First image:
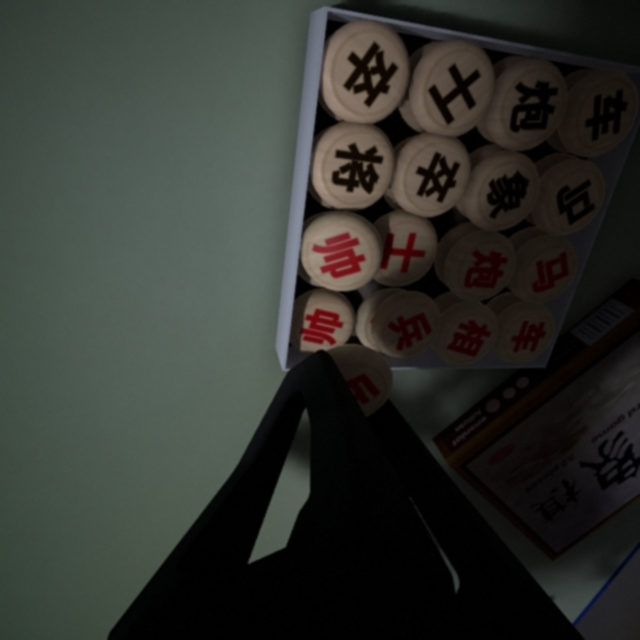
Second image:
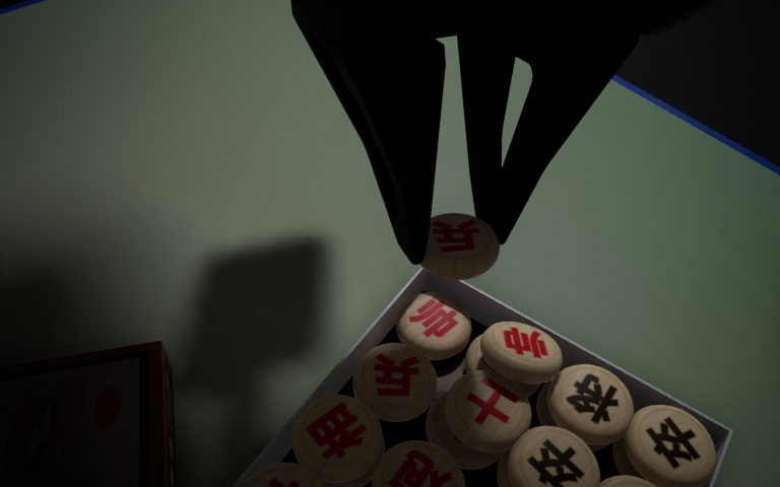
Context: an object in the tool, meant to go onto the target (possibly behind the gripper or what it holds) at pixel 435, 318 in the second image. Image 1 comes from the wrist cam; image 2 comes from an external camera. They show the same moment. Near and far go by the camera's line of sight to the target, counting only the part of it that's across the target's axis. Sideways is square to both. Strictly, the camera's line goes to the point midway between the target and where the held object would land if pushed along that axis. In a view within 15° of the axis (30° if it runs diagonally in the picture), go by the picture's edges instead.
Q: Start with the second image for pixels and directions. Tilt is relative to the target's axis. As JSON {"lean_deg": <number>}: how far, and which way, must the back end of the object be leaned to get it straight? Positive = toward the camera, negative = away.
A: {"lean_deg": 8}
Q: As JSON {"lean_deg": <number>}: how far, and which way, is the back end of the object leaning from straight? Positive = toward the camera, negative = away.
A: {"lean_deg": -8}
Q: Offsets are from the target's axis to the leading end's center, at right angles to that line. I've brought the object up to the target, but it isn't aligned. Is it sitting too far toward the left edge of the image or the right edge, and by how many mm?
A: The right edge, 2.4 mm
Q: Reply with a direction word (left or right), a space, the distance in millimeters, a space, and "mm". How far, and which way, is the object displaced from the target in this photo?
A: right 2.4 mm
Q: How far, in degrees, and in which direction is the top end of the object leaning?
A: 5° to the left
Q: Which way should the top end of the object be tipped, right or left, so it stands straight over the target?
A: It should be tipped right.
